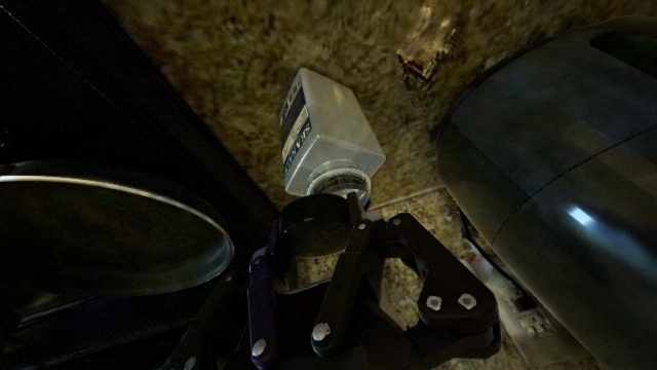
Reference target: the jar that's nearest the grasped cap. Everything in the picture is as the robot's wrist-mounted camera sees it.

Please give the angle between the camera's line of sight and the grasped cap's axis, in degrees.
57°
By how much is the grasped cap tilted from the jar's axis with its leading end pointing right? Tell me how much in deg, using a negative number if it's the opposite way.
+2
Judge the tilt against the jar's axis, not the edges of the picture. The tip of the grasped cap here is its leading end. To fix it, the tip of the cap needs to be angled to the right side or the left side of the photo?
It needs to be angled to the left side.
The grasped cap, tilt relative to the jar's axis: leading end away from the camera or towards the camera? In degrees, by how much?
0°
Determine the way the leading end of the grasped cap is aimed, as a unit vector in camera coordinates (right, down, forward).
[-0.15, -0.75, 0.64]
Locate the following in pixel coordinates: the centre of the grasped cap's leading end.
[317, 216]
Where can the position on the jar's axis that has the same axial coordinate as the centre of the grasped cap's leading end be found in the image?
[346, 219]
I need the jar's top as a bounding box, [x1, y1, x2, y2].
[314, 187, 372, 223]
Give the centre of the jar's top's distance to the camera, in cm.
18.9 cm
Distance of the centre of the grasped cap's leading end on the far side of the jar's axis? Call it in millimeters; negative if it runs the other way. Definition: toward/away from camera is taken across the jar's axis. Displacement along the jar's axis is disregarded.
-14
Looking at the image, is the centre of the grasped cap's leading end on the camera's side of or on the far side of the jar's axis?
Camera's side
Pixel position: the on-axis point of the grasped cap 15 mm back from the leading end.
[320, 234]
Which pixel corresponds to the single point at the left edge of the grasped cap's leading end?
[280, 224]
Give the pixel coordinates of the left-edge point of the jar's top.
[314, 214]
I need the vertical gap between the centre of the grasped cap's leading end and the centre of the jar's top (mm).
12 mm
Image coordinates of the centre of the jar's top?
[343, 207]
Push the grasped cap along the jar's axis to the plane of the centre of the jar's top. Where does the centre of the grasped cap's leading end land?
[315, 203]
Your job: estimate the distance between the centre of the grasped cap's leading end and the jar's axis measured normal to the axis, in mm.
25 mm
